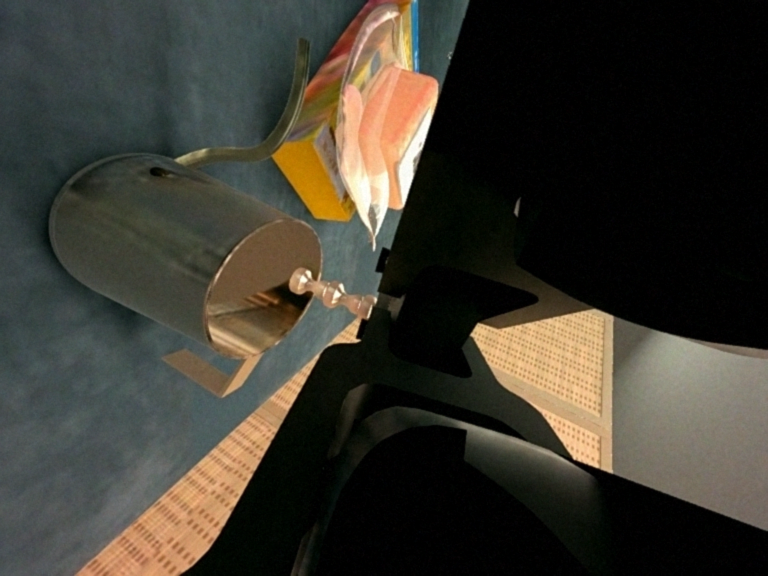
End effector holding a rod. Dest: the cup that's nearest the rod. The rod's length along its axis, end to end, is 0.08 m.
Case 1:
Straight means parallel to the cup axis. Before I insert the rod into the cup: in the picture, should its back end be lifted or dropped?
Dropped
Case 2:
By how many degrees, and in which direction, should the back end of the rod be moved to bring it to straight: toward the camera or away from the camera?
6°, toward the camera
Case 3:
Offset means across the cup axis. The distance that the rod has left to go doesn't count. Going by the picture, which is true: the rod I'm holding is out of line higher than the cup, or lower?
higher
